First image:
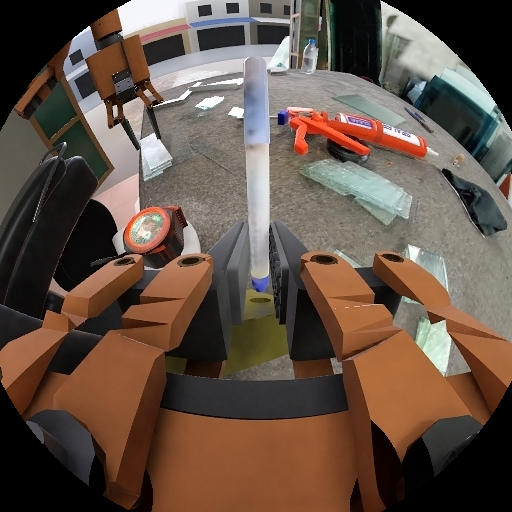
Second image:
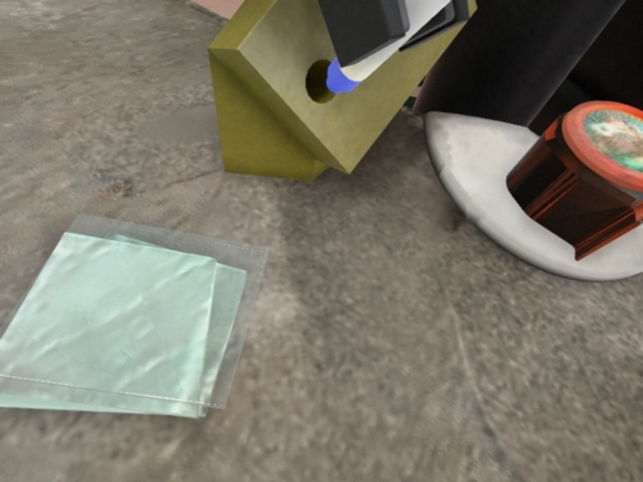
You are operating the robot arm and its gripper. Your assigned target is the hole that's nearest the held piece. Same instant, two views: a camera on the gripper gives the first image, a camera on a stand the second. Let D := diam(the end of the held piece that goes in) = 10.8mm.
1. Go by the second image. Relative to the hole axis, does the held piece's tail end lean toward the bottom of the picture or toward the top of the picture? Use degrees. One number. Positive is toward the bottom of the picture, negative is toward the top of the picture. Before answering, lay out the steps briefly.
Leading end at (334, 83)
10 mm back along its center line: (349, 69)
If it were straight, that would be at (353, 86)
The difference has a component of 16.8 px toward the top of the picture
At about 3.5 px/mm, that's 16.8 / 3.5 = 4.8 mm
Its tail end leans asin(4.8 / 10) = 29° that way, so its leading end points toward the bottom of the picture
Final answer: -29
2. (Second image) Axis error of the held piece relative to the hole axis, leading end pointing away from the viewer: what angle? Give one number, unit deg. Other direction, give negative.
11
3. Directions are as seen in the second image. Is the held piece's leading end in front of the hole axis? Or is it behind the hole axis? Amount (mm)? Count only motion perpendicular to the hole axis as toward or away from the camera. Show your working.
The second image: leading end at (334, 83), hole at (322, 82)
The first image: leading end at (260, 289), hole at (260, 300)
Let g be the gap along the axis, d the offset away from the second image's camera, and s the offset downward in the second image
s ≈ -0.1 mm
In the second image it looks 4.2 mm out along the axis: 0.55 g + 0.83 d = 4.2
In the first image it looks 7.2 mm out along the axis: 0.97 g + 0.08 d + 0.23 s = 7.2
Solving: g = 7.4 mm, d = 0.1 mm
Final answer: behind, 0.1 mm
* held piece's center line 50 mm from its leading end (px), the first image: (258, 216)
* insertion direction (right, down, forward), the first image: [0.01, 1.00, 0.02]
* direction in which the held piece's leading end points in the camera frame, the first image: [0.03, 0.85, 0.53]
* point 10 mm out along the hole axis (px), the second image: (339, 84)
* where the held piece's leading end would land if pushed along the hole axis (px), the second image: (322, 81)
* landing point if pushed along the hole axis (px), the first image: (260, 300)
